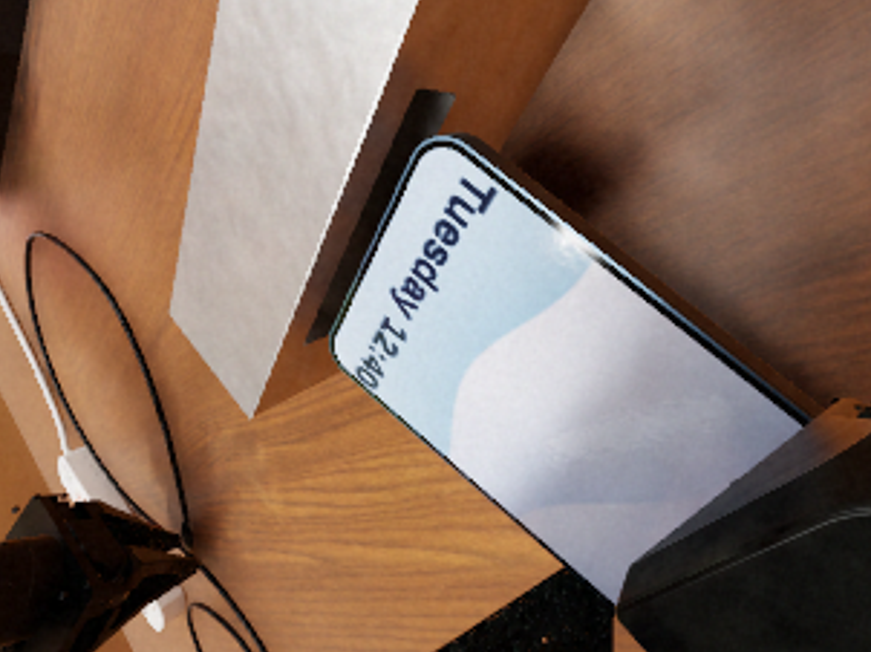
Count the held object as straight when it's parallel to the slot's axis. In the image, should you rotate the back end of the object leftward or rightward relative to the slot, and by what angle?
Leftward, 6°

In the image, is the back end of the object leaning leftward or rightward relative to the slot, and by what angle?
Rightward, 6°

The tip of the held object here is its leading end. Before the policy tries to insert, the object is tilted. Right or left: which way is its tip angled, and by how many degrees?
Left, 6 degrees

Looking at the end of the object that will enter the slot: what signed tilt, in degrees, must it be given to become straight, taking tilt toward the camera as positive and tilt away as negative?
-6°
